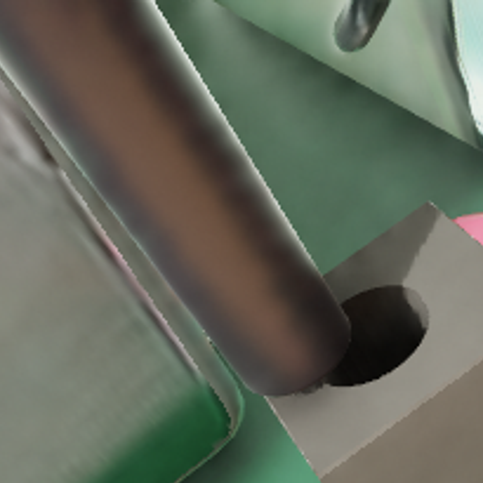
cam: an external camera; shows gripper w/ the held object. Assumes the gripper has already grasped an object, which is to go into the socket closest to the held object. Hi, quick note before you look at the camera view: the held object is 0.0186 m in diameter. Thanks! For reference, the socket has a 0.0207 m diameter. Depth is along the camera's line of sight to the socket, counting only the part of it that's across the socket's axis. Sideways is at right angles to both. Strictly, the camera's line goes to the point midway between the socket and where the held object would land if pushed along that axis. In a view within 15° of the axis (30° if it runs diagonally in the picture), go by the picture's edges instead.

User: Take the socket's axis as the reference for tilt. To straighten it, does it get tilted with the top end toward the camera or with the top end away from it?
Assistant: Top toward
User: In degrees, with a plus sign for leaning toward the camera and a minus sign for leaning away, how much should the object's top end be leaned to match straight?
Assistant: +5°
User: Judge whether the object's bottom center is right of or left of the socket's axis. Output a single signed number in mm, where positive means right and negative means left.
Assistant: -10.4
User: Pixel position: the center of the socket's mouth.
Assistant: (367,334)
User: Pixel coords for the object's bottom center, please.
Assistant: (299,355)
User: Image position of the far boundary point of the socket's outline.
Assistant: (343,301)
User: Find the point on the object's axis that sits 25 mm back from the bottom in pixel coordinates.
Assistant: (208,223)
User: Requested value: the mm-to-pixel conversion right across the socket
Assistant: 6.5
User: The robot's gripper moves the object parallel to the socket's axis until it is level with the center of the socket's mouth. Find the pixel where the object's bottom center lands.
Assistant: (304,362)
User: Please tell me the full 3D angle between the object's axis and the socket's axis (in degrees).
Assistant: 5
